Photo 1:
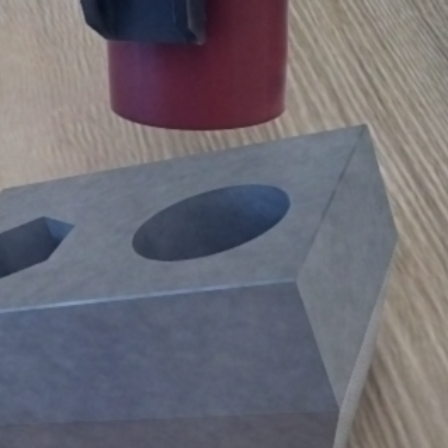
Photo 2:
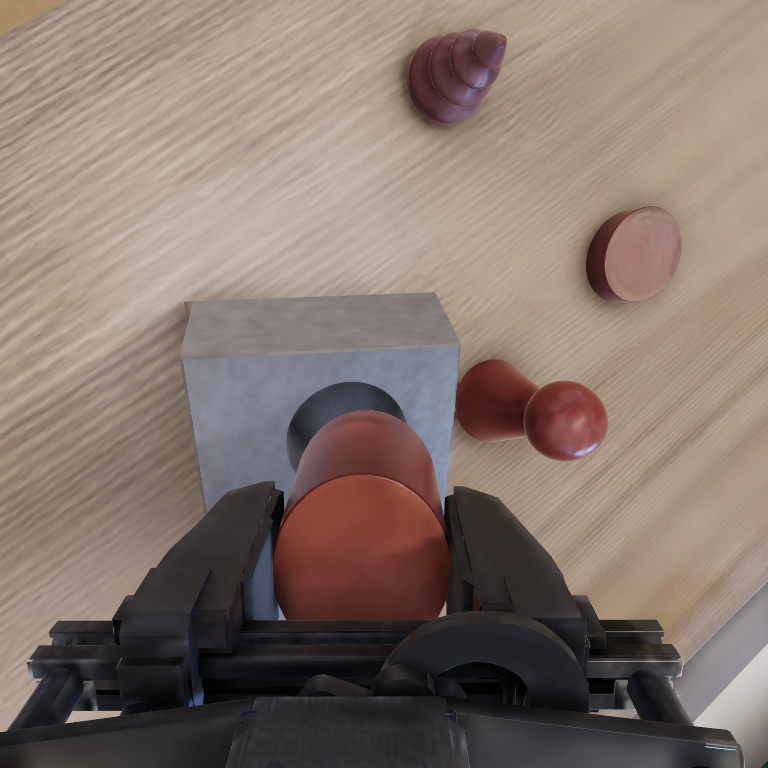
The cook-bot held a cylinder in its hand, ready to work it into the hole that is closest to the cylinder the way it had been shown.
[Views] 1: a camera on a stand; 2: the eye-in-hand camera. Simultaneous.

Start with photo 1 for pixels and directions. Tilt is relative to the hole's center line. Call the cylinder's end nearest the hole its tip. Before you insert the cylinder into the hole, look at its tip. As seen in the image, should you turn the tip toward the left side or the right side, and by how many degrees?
The right side, 18 degrees
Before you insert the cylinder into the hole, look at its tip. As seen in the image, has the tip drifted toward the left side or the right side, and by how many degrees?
The left side, 18 degrees
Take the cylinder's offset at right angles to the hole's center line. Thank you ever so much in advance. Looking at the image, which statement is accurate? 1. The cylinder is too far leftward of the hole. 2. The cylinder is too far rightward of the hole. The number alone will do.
2
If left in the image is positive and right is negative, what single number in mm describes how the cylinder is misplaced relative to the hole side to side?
-6.6 mm
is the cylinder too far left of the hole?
no
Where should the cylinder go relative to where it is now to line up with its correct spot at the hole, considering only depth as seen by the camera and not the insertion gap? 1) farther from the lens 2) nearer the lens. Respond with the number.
1
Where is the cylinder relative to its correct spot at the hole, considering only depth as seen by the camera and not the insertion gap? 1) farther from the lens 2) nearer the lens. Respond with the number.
2
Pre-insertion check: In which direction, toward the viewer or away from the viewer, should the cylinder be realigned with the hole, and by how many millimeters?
Away from the viewer, 5.6 mm
